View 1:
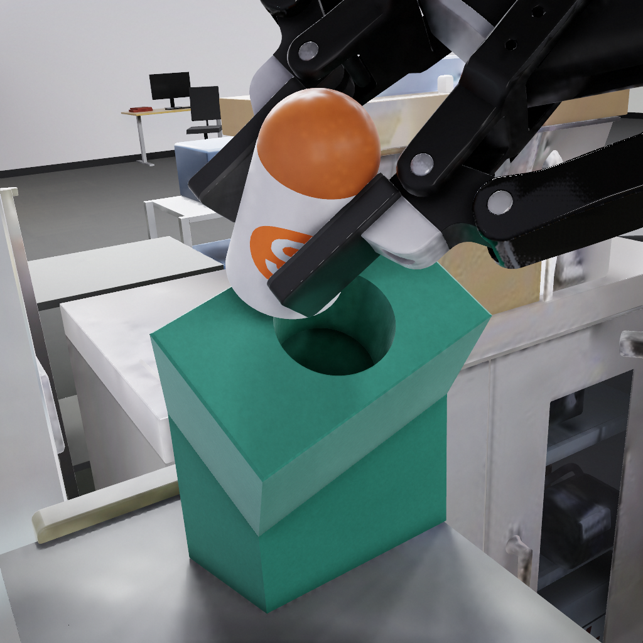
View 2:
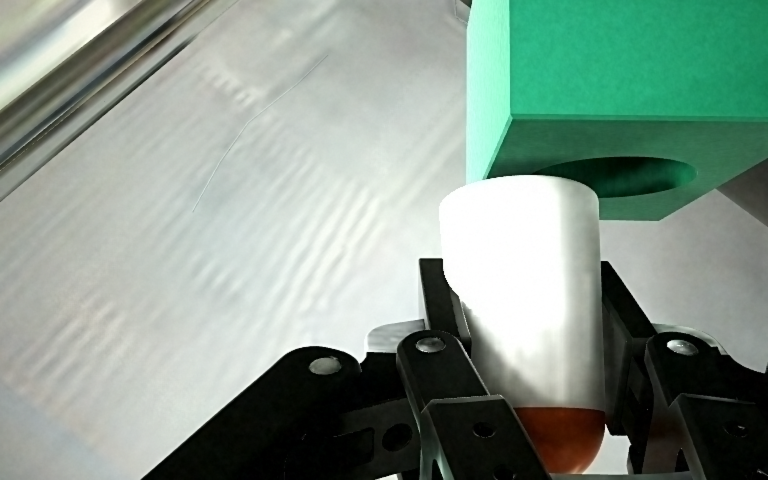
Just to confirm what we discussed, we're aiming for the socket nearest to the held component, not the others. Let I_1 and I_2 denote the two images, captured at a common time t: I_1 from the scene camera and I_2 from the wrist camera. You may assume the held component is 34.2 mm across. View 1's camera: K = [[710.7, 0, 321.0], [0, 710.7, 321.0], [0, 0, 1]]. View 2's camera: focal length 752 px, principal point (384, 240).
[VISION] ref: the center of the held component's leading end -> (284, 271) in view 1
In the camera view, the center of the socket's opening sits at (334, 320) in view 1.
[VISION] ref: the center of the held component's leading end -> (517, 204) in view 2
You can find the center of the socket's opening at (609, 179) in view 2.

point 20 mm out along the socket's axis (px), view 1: (343, 281)
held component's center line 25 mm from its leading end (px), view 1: (301, 211)
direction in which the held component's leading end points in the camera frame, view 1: [-0.22, 0.56, 0.80]
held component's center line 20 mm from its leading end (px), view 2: (522, 292)
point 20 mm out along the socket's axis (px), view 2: (612, 271)
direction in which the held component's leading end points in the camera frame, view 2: [0.00, -0.95, 0.31]
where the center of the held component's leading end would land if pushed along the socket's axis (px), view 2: (517, 182)
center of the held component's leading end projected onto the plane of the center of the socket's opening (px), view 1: (284, 280)
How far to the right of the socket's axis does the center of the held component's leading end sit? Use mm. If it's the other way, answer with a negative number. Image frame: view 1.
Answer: -16.2
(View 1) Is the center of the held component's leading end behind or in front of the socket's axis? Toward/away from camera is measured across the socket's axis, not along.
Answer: behind
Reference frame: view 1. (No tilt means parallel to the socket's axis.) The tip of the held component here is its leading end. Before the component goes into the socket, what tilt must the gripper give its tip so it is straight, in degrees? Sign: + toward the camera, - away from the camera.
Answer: -5°
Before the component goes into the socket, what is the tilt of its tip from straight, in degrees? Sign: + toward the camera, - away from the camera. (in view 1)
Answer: +5°
